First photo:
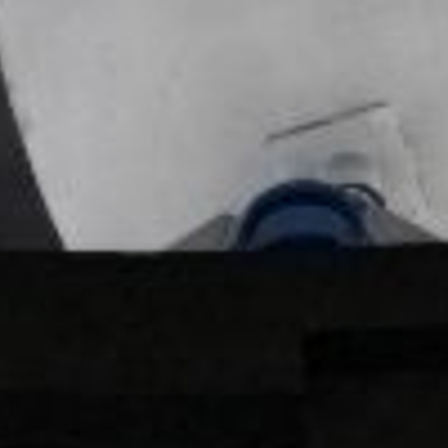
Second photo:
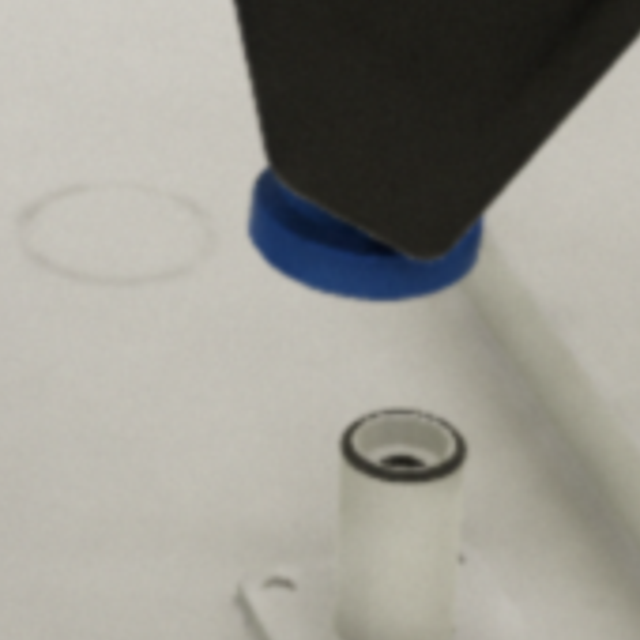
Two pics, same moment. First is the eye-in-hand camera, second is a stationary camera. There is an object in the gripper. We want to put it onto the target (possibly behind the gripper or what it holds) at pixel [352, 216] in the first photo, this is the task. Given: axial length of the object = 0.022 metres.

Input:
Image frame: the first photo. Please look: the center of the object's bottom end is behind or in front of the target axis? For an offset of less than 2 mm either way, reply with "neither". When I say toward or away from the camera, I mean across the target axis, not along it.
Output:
in front
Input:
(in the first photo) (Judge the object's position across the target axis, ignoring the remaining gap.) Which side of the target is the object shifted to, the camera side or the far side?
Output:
The camera side, 3.9 mm.
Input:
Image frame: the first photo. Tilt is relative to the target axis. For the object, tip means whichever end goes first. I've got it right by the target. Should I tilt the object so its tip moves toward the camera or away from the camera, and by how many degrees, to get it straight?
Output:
Tip away from the camera, 3°
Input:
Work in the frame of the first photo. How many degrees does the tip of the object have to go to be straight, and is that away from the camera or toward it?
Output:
3°, away from the camera
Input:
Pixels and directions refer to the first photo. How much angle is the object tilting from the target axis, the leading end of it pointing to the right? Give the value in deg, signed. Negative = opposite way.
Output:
-1
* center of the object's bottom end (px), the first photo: x=303, y=237
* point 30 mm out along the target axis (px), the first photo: x=362, y=302
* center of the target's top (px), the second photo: x=404, y=441
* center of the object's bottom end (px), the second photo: x=363, y=244
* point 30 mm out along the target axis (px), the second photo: x=426, y=40
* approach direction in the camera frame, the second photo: [-0.11, 0.79, 0.60]
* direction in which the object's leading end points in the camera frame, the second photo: [-0.16, 0.80, 0.58]
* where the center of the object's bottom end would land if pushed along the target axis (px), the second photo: x=351, y=490
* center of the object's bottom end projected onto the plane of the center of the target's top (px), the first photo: x=303, y=189
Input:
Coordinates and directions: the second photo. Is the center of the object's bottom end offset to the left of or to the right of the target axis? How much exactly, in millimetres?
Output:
3.3 mm left
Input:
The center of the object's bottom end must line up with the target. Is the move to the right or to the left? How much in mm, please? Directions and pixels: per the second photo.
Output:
3.3 mm right
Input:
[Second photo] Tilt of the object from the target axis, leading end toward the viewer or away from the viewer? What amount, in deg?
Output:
1° toward
